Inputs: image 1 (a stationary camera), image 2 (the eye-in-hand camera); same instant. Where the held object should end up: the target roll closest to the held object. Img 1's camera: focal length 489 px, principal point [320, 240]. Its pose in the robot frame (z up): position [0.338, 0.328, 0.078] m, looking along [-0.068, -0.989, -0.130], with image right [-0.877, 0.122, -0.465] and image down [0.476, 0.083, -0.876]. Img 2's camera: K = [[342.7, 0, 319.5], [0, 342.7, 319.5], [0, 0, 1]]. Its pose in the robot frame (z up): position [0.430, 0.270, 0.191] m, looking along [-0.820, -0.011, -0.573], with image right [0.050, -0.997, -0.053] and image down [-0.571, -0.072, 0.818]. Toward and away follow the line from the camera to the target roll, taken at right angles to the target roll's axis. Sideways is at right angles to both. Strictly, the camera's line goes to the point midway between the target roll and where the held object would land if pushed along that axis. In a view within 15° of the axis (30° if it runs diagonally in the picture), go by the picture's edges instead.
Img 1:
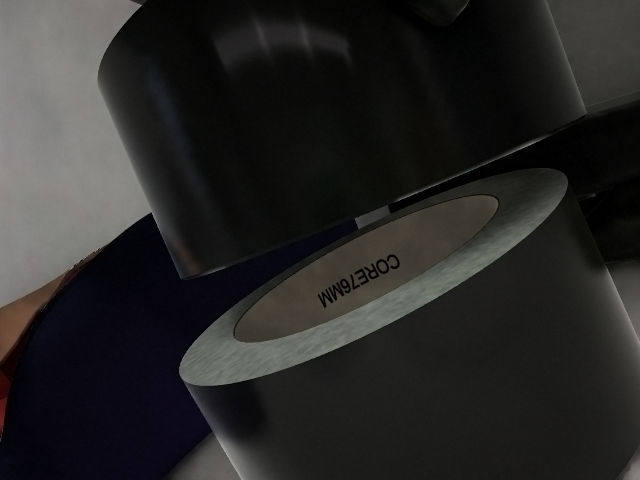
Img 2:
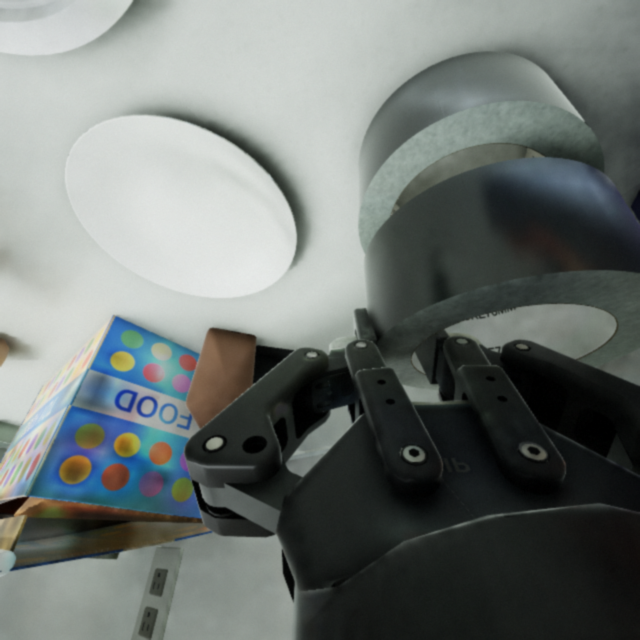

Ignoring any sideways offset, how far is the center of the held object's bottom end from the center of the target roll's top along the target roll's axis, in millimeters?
12.1 mm
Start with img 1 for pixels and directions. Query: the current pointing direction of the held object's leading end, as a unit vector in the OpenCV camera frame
[0.38, 0.92, 0.06]
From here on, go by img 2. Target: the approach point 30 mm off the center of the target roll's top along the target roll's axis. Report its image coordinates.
[482, 266]
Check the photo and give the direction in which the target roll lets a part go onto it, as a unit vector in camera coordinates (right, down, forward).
[0.05, -0.82, 0.57]
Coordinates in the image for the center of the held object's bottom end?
[477, 257]
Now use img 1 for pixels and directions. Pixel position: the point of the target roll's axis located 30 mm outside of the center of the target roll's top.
[308, 162]
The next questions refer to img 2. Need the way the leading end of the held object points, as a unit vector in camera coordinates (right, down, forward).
[0.00, -0.87, 0.48]
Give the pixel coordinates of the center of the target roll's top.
[469, 222]
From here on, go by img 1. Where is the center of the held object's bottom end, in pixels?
[372, 201]
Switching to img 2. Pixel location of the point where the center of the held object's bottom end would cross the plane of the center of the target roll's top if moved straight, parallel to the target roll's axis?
[472, 241]
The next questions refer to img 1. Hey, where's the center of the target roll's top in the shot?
[360, 260]
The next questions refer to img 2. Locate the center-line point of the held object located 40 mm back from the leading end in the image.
[497, 328]
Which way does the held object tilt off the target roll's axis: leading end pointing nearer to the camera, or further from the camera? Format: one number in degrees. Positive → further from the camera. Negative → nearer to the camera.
-7
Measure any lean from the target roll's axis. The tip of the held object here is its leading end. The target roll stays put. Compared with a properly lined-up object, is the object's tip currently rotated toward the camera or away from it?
The tip is rotated 7° toward the camera.
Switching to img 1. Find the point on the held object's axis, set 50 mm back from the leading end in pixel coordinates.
[305, 34]
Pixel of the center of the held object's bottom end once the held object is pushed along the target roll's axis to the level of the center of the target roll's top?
[391, 238]
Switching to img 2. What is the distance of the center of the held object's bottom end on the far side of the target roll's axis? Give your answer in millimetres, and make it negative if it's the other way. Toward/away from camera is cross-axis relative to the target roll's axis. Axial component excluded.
13.4
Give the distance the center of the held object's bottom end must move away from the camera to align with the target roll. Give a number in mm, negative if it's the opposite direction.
-13.4
